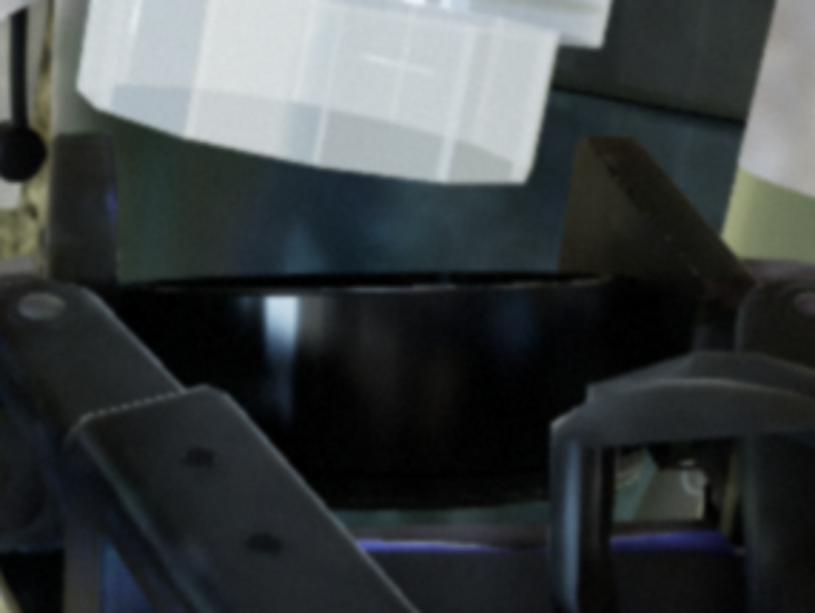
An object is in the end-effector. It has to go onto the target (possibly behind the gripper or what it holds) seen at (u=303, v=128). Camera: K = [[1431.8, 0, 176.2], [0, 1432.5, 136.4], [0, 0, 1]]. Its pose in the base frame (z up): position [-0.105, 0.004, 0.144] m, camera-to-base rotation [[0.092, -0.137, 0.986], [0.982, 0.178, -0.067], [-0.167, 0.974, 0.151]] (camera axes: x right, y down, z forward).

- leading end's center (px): (367, 279)
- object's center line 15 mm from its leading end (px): (371, 421)
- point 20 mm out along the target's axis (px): (270, 307)
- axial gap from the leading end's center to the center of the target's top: 14.7 mm
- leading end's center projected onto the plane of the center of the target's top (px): (393, 145)
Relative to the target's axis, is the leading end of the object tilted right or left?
left
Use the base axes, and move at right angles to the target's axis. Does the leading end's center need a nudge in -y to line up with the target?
yes
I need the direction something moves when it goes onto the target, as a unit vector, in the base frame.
[0.00, 0.00, -1.00]
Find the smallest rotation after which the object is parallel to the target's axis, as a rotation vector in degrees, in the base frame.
[12, 12, 0]
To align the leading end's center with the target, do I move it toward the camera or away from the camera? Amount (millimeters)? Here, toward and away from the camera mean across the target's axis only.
Hard to tell from this view: somewhere between 4.0 mm toward and 6.0 mm away. A closer look or another angle would help.
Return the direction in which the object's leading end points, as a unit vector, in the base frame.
[0.20, -0.20, -0.96]
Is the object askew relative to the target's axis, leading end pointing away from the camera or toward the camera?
away
